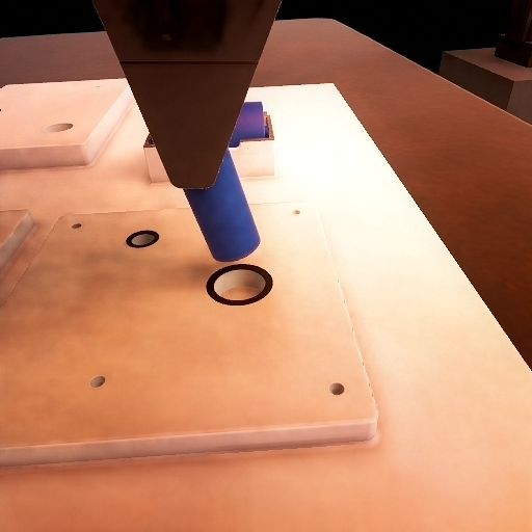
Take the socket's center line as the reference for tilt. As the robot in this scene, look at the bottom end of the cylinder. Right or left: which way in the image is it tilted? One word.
right

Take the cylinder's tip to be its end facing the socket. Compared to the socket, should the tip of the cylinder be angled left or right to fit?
Left.

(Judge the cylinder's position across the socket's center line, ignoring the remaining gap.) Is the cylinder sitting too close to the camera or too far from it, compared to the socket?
Too far

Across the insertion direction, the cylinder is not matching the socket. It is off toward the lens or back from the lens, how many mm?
Back from the lens, 2.8 mm.
